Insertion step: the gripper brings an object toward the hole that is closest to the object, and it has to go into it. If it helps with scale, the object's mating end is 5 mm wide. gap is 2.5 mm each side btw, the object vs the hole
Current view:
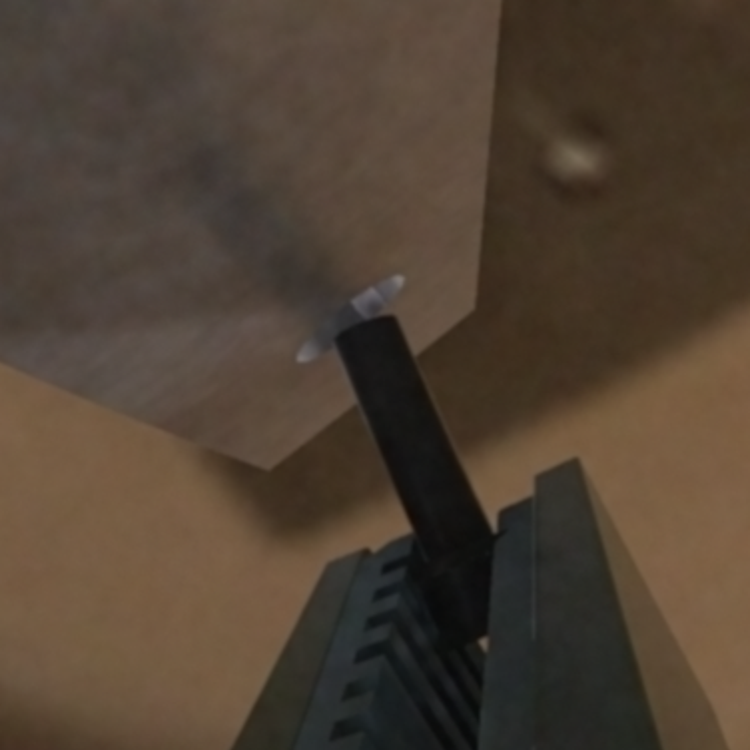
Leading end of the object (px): (364, 329)
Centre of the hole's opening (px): (351, 319)
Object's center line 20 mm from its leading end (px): (480, 590)
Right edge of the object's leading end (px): (397, 315)
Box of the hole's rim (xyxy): [297, 276, 404, 361]
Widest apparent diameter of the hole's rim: 136 px
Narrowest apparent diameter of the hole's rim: 27 px
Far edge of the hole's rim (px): (359, 329)
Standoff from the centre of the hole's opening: 1.6 mm
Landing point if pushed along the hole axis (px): (350, 312)
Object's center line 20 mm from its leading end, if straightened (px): (550, 546)

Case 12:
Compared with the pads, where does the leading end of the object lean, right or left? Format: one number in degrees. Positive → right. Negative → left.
-0.8

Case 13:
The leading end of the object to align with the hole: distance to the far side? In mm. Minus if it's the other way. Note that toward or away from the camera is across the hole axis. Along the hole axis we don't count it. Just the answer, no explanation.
+2.0

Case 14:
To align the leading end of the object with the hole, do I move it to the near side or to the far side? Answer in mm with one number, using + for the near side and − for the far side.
-2.0

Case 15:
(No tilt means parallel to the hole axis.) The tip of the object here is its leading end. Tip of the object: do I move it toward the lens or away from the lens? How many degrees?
Toward the lens, 4.2°

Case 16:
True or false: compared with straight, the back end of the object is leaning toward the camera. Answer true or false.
true

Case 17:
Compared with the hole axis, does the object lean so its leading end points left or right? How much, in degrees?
Right, 16.0°

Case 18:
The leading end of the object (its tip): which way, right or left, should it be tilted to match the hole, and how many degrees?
Left, 16.0°
